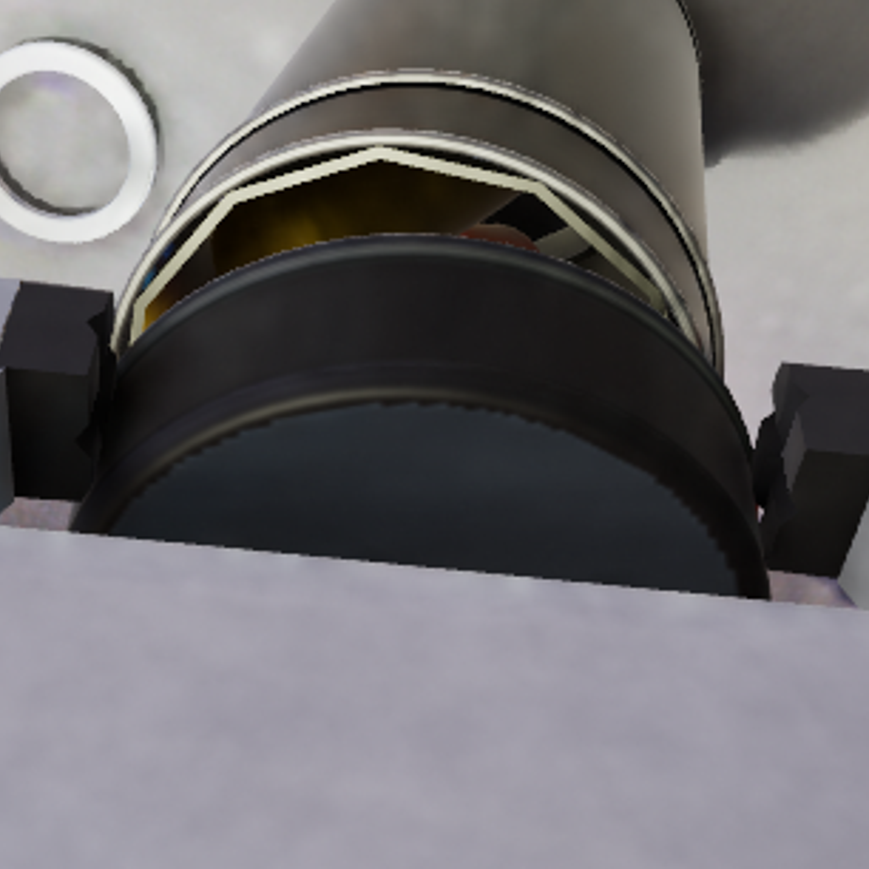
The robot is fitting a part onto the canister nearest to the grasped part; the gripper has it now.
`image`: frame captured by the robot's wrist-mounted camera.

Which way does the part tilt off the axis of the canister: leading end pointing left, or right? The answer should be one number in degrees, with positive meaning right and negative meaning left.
-10

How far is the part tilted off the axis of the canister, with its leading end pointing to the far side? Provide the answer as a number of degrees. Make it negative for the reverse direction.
-13

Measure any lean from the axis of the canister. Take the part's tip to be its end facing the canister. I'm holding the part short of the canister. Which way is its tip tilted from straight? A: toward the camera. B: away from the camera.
A

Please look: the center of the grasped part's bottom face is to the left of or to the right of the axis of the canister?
right

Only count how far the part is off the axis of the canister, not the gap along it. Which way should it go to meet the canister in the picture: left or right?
Left

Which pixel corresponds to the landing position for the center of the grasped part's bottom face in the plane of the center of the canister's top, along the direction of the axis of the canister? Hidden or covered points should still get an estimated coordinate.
(429, 470)

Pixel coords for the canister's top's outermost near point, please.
(489, 143)

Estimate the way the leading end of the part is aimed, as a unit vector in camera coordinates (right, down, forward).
[0.02, -0.69, 0.73]

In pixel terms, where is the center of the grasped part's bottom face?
(416, 516)

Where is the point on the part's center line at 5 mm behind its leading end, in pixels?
(415, 544)

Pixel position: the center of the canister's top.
(402, 438)

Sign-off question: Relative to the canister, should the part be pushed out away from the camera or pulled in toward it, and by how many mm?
In toward the camera, 3 mm

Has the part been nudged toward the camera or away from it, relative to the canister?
Away from it

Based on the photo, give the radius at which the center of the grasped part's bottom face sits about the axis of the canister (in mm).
6 mm
